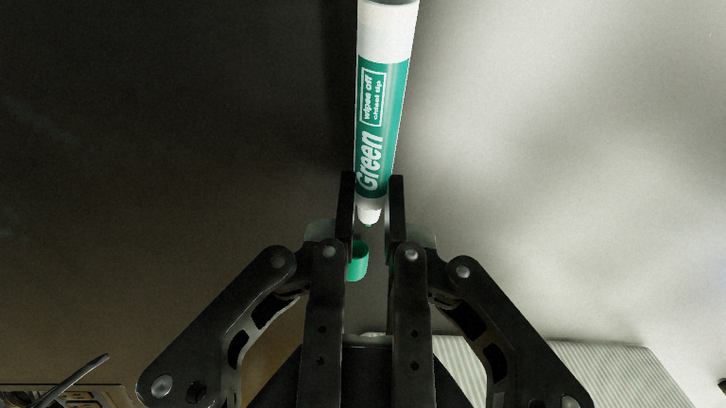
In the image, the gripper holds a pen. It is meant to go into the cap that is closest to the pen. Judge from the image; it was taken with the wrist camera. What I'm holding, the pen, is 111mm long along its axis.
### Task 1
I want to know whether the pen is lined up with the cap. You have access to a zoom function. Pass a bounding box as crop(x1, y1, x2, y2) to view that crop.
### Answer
crop(310, 150, 460, 300)
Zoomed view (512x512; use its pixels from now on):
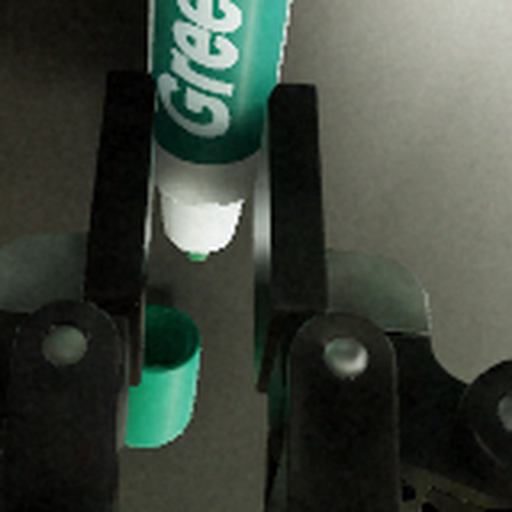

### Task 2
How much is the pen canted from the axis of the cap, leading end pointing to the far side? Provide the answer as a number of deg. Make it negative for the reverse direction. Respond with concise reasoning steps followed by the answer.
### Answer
If it were straight, the pen would be seen about 42° from end-on
It's seen about 39° from end-on
Its back end leans 42 - 39 = 3° to the near side, so its leading end points to the far side
=> 3

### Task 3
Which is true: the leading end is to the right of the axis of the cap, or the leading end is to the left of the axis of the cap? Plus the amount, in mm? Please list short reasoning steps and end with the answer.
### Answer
Leading end at x=196, y=254, cap at x=155, y=337
Gap along the axis ≈ 26.7 mm
Pushed straight in, it lands at x=185, y=354
Its miss has a component of 31.4 px right
Scale that way ≈ 5.59 px/mm
Offset = 31.4 / 5.59 = 5.6 mm
=> Right, 5.6 mm

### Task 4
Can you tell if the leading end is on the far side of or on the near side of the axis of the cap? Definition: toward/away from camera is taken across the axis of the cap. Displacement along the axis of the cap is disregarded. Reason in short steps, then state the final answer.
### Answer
Leading end at x=196, y=254, cap at x=155, y=337
Gap along the axis ≈ 26.7 mm
Pushed straight in, it lands at x=185, y=354
Its miss has a component of 14.3 px to the near side
Scale that way ≈ 4.48 px/mm
Offset = 14.3 / 4.48 = 3.2 mm
=> Near side

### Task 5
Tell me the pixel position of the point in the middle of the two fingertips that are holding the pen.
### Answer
x=207, y=121

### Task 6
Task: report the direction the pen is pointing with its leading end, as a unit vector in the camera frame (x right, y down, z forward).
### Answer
[-0.05, 0.67, 0.74]
